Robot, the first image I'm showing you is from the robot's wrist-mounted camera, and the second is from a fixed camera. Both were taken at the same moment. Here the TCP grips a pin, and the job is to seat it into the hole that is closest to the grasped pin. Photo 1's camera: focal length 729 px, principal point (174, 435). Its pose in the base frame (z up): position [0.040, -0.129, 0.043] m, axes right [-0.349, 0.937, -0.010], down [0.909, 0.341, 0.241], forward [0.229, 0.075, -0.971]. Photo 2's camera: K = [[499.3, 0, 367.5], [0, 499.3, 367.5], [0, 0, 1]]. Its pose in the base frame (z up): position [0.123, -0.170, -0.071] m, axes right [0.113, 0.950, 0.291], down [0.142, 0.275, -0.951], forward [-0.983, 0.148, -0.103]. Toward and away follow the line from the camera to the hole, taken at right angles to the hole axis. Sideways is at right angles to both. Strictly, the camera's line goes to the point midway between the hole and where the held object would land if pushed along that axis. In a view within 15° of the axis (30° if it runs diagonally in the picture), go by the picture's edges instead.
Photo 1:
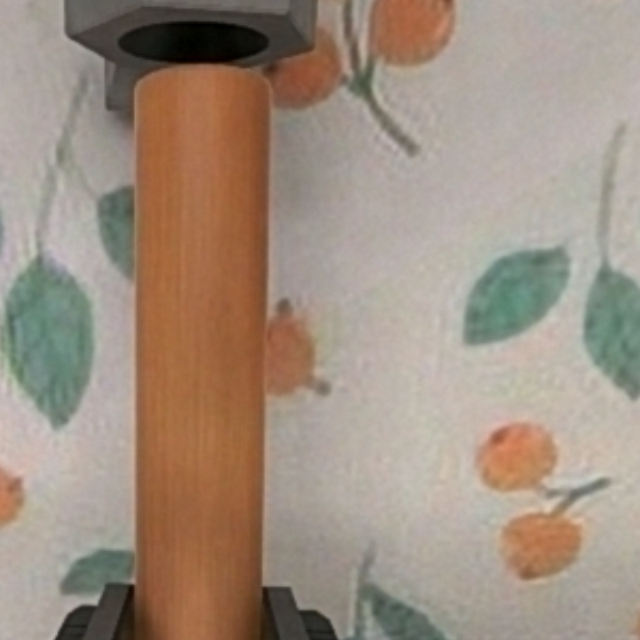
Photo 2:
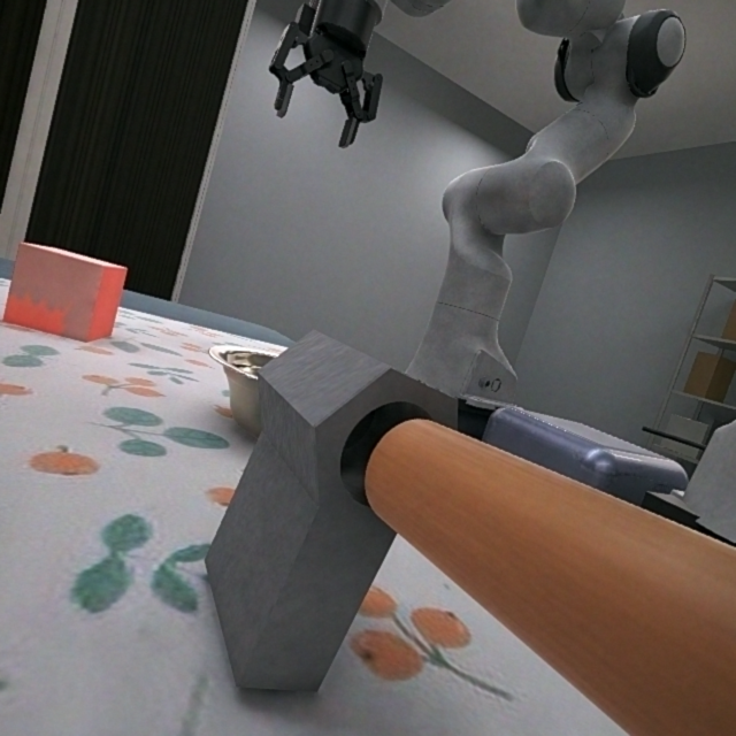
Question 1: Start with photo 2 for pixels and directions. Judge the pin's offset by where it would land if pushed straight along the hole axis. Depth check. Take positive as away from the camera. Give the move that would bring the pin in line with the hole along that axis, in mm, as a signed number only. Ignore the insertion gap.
-2.1
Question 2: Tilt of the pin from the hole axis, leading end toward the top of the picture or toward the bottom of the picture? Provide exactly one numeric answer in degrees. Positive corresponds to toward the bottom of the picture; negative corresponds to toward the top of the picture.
4
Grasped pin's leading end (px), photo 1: (202, 85)
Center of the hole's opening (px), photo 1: (193, 44)
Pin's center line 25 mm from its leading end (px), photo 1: (201, 225)
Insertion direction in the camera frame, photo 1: [0.01, -0.97, -0.24]
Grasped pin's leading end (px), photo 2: (410, 470)
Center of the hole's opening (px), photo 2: (391, 455)
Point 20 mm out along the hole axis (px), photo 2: (435, 491)
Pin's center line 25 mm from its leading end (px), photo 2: (478, 513)
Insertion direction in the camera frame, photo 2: [-0.43, -0.23, 0.87]
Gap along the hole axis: 6.7 mm
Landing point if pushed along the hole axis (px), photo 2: (396, 460)
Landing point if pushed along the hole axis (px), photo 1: (203, 46)
